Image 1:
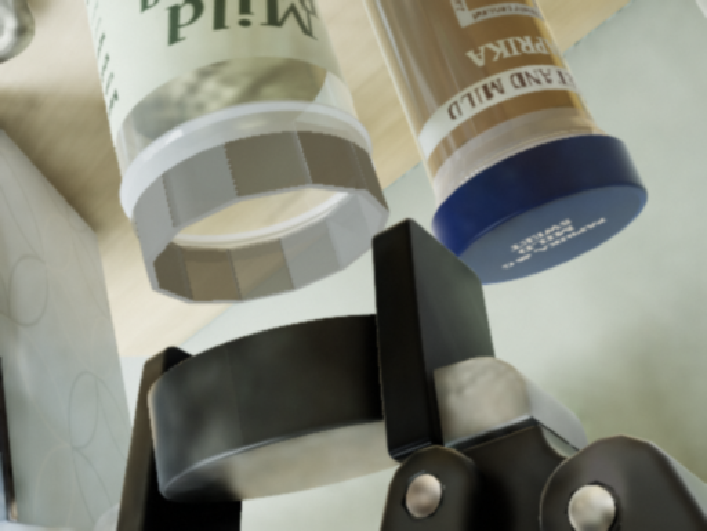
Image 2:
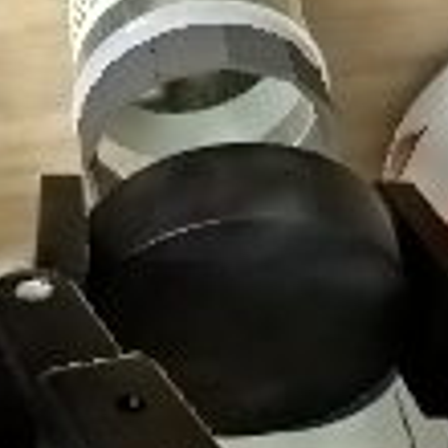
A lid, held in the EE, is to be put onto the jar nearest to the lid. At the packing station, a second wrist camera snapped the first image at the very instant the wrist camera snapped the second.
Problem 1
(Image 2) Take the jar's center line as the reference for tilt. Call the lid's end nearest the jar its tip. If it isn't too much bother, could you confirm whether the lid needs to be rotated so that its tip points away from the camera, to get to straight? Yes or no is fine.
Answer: No
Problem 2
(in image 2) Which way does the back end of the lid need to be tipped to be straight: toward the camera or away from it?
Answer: The back end needs to be tipped away from the camera.
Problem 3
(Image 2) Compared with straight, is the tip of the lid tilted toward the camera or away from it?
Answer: The tip is tilted 4° away from the camera.
